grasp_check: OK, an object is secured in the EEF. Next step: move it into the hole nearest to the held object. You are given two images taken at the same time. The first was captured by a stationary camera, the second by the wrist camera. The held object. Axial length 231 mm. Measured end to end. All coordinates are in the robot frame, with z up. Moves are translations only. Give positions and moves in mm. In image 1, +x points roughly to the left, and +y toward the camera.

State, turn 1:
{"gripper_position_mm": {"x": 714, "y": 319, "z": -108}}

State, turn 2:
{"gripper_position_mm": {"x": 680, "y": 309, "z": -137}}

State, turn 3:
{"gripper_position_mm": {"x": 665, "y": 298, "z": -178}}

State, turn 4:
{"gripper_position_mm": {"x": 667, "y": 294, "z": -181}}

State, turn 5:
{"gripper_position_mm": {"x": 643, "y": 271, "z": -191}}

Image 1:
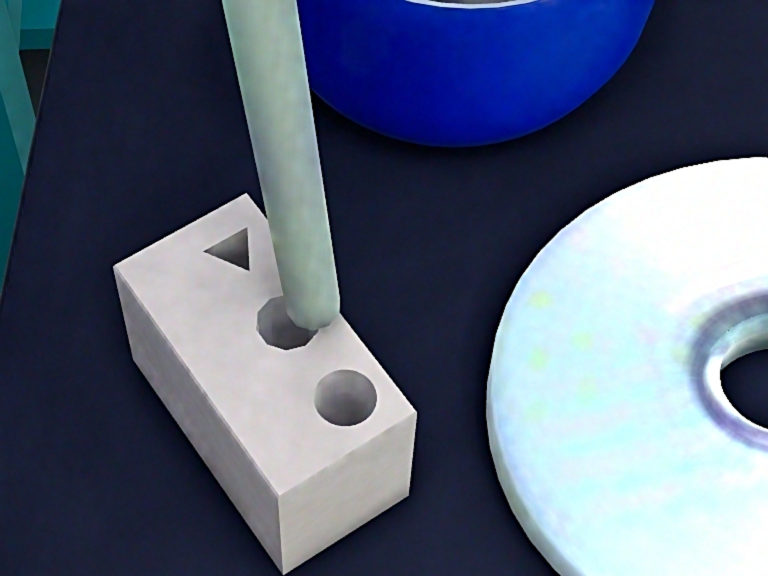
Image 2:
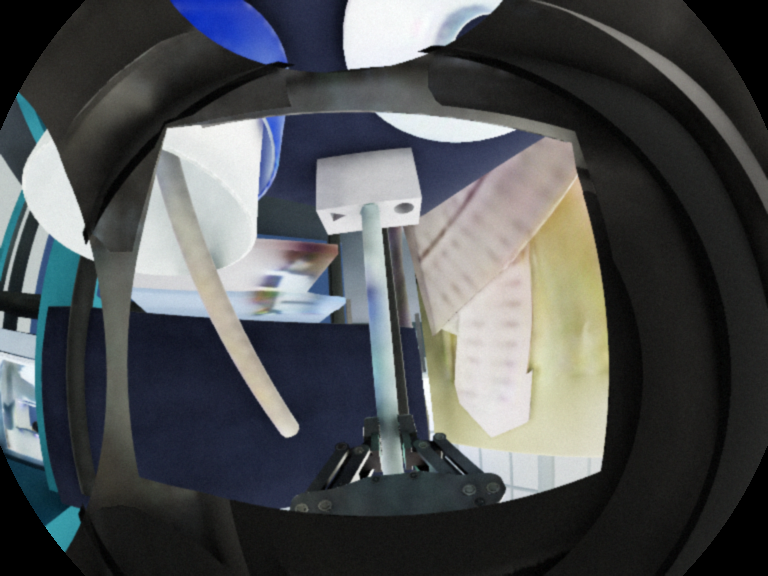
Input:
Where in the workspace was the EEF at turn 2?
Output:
{"x": 680, "y": 309, "z": -137}
